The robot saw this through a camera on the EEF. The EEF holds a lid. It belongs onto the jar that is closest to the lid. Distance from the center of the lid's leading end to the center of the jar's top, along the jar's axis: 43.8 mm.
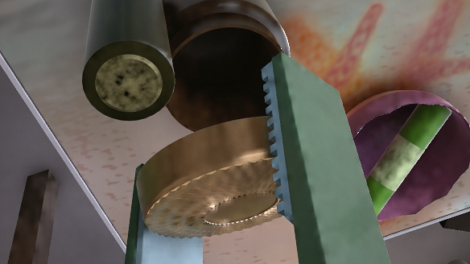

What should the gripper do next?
Tilt the lid's back end 27° closer to the camera, pivoting on its leading end. Move the lid 6.5 mm right. Then guide it straight on.

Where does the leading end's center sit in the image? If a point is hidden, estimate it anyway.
[229, 165]

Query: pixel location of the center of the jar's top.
[226, 84]

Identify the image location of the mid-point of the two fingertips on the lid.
[229, 135]

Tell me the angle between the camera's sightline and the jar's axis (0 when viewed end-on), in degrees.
31

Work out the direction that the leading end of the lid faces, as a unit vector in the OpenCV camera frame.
[-0.25, -0.86, 0.45]

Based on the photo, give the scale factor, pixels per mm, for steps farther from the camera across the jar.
2.4

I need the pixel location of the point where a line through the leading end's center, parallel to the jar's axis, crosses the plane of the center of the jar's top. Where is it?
[209, 90]

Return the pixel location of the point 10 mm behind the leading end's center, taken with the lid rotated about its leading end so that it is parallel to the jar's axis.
[235, 187]

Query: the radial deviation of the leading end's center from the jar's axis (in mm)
6.5
